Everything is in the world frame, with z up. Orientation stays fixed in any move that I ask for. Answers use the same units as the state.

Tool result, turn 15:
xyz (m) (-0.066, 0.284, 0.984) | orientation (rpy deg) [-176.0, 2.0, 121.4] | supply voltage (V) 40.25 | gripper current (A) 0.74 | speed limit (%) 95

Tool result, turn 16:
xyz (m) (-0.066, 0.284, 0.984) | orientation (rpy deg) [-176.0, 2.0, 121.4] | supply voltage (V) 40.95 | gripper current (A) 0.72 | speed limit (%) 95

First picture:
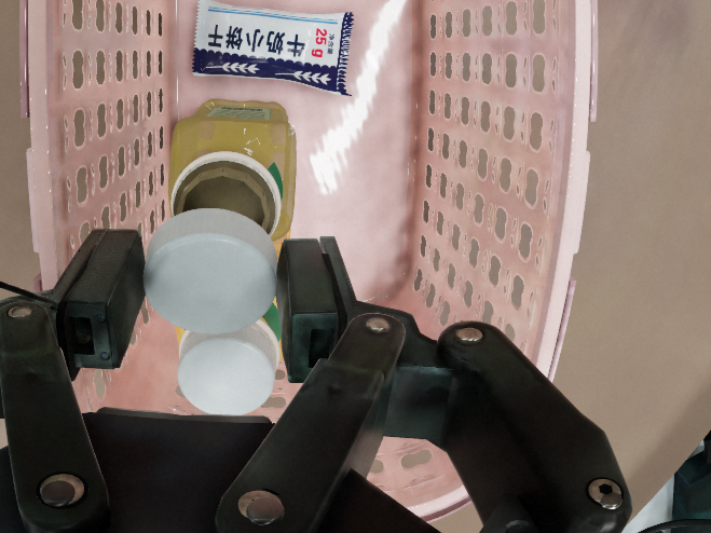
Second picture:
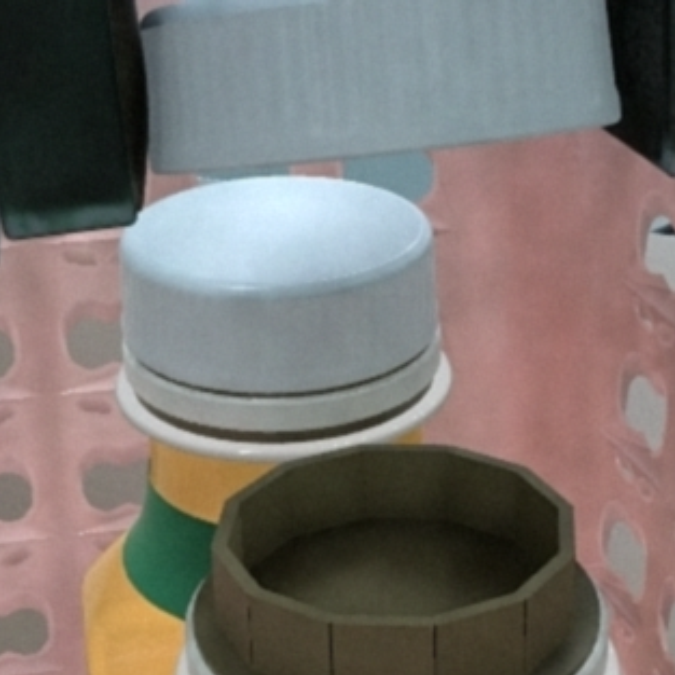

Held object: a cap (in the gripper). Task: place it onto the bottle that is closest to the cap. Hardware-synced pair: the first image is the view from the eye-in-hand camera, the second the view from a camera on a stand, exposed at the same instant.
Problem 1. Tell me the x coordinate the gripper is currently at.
-0.066
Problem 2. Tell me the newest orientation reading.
[-176.0, 2.0, 121.4]
